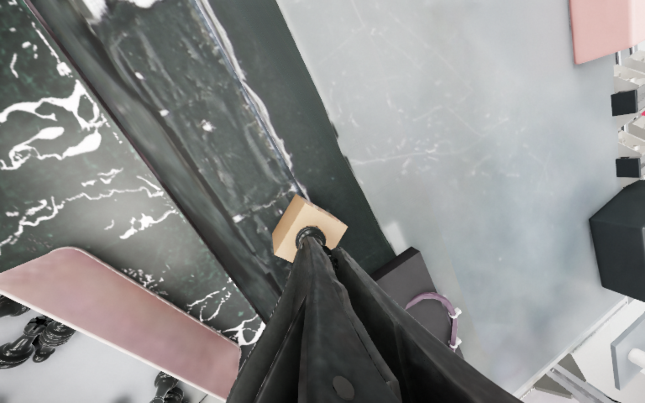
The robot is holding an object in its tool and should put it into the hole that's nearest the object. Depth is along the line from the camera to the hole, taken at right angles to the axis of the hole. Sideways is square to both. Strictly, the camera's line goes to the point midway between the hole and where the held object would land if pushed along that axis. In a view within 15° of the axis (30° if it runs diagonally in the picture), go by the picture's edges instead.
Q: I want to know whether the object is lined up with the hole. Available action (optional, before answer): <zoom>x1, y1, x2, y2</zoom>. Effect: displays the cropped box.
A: <zoom>250, 180, 350, 280</zoom>
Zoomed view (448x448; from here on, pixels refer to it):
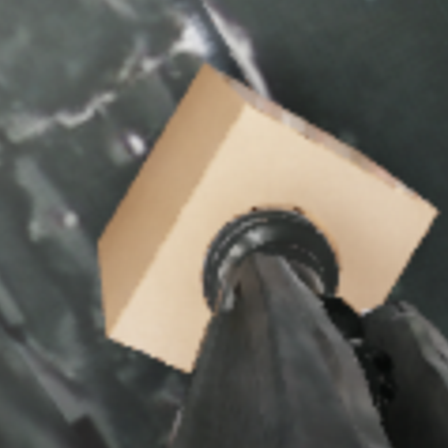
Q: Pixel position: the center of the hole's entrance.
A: [272, 272]
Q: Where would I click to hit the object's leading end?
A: [267, 271]
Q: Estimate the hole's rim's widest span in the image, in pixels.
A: 144
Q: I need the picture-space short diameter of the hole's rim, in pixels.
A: 131
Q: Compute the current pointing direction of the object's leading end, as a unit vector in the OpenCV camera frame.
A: [-0.27, -0.17, 0.95]
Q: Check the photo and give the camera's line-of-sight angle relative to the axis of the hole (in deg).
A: 24
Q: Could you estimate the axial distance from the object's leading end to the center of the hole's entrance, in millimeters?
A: 18
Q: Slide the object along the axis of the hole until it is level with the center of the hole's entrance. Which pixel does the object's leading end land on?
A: [245, 233]
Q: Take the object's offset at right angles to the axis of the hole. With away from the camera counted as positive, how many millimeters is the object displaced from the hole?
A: -8 mm
